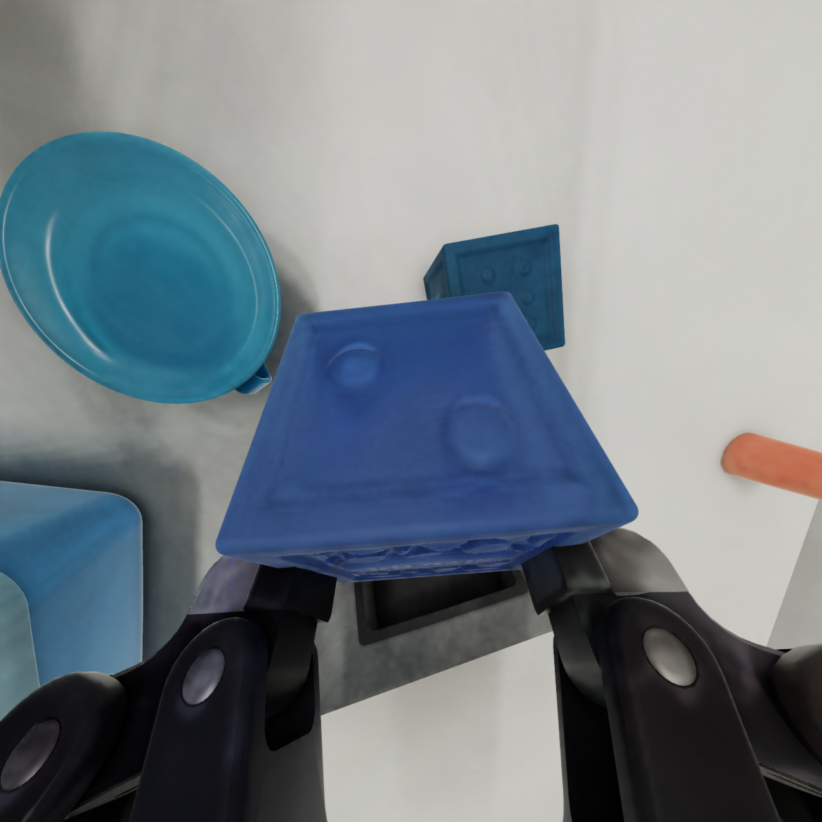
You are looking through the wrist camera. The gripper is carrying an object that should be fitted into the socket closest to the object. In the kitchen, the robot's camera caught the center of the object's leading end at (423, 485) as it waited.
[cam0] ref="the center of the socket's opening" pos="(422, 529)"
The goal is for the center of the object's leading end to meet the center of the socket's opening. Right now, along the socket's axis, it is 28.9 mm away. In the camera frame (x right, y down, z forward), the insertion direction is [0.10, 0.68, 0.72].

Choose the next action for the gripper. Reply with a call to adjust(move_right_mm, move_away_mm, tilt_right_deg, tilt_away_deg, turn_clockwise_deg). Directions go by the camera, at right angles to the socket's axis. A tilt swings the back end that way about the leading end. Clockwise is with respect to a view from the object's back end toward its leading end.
adjust(-3.0, -4.1, 0, 6, -11)
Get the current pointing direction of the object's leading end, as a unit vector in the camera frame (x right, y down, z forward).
[0.08, 0.61, 0.79]
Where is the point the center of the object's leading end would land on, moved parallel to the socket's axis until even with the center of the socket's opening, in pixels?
(427, 517)
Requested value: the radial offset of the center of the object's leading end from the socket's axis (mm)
5.1
